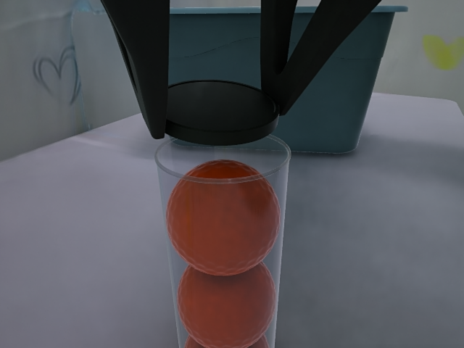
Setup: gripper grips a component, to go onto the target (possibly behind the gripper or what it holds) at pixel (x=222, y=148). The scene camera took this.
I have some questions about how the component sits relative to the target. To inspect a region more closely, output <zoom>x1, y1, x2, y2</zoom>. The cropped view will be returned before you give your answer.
<zoom>140, 40, 360, 260</zoom>
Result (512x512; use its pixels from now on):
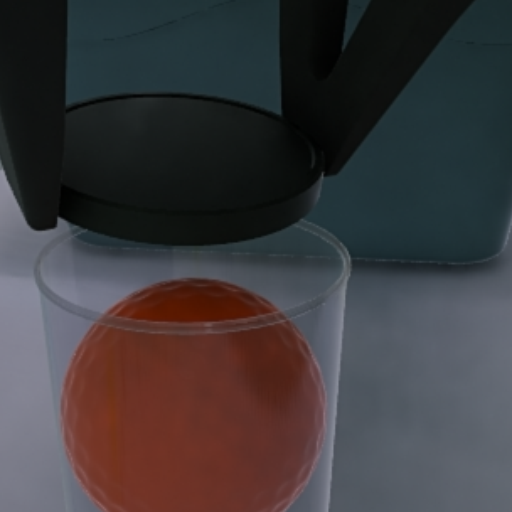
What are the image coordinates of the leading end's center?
(175, 171)
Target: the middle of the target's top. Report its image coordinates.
(192, 252)
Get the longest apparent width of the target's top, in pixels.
318 px
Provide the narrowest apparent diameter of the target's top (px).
121 px
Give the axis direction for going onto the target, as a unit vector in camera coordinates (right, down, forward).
[0.01, 0.90, 0.45]
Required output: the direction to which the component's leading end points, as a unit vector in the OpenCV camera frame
[-0.07, 0.81, 0.58]
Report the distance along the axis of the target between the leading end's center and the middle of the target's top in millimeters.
7.7 mm
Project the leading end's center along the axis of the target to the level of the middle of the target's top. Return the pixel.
(176, 217)
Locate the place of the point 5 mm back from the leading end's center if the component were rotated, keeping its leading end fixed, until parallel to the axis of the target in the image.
(174, 141)
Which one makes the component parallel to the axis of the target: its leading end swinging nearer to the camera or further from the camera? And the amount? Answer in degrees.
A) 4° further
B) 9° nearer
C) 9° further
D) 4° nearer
B
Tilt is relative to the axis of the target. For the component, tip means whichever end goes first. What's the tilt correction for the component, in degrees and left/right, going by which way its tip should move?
4° right
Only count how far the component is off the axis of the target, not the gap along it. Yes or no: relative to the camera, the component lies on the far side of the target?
Yes
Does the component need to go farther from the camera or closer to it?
Closer to the camera, by 16.0 mm.
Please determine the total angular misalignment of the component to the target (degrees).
10°
